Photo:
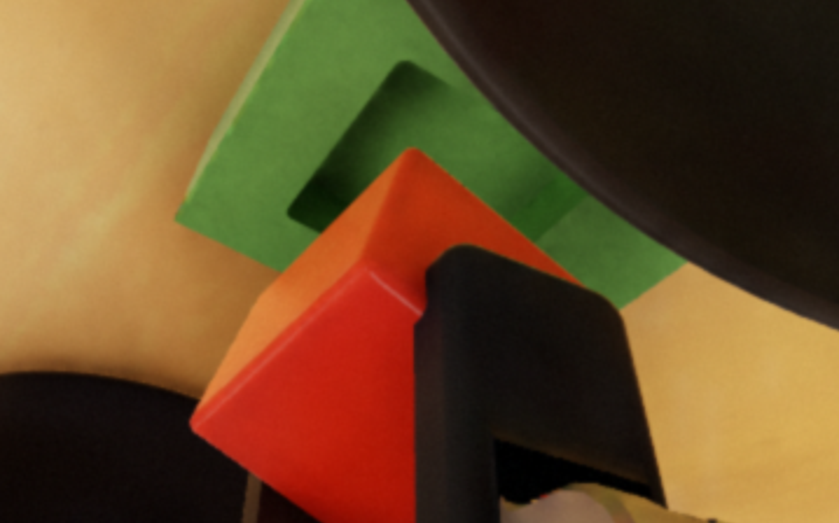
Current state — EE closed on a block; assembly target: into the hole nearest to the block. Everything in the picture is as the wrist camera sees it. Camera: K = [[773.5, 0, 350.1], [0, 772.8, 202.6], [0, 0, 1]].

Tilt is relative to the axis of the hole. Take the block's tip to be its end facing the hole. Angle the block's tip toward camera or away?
toward
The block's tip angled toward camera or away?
away
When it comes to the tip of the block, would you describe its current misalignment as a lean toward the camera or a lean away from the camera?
Away
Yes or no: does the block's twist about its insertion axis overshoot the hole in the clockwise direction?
Yes
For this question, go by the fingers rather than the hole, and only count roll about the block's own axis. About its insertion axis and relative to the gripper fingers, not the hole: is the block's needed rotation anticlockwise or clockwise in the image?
anticlockwise
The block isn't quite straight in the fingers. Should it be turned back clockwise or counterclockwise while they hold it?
It should be turned back counterclockwise, 5 degrees.
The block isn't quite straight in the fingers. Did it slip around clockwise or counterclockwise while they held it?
It slipped around clockwise, 5 degrees.
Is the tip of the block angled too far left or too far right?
Too far right
